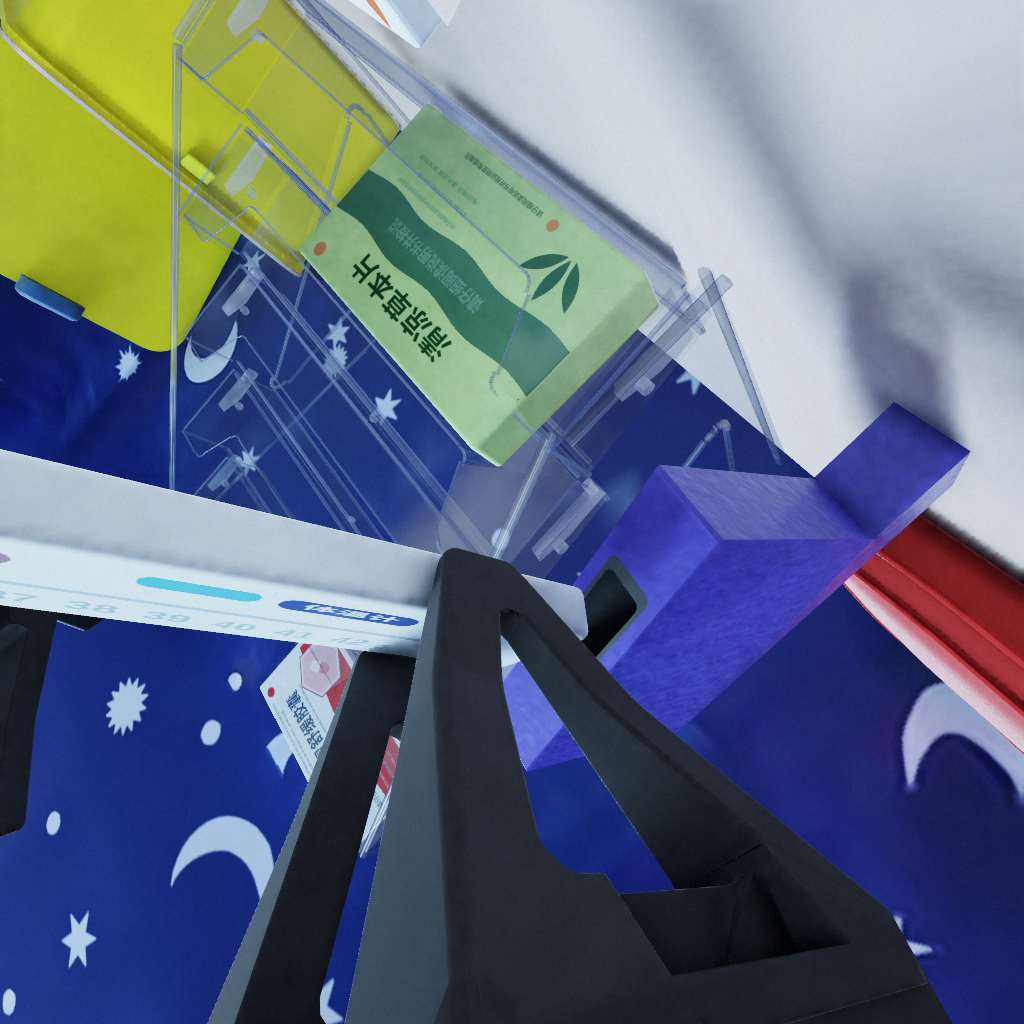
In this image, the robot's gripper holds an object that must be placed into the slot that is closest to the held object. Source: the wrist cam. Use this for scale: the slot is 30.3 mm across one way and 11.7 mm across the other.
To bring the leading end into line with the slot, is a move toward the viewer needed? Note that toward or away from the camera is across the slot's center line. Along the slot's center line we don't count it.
yes

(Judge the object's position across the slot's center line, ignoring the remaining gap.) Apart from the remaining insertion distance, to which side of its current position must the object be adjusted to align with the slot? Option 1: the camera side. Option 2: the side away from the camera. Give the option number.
1

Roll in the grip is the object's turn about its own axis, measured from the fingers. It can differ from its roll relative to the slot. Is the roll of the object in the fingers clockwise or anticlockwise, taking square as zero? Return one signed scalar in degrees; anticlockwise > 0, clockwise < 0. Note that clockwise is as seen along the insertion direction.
-18

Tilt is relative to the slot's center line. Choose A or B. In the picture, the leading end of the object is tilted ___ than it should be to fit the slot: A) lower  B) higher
A

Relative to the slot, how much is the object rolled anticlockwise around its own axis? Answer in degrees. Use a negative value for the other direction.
-22

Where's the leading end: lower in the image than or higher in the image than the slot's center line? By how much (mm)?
higher, 0.8 mm

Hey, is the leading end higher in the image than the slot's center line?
yes

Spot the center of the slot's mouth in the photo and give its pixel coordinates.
(588, 631)

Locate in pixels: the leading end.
(545, 632)

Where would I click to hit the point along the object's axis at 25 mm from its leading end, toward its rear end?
(446, 615)

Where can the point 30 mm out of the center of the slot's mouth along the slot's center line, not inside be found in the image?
(473, 645)

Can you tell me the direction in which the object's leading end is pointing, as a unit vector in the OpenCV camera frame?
[0.78, 0.23, 0.58]

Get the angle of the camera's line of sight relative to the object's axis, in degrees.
50°

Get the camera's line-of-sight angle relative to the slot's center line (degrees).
47°

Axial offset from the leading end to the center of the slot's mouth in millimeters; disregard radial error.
10.3 mm

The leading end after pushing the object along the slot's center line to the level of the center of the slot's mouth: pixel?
(581, 628)

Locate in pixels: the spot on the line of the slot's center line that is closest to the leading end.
(552, 636)
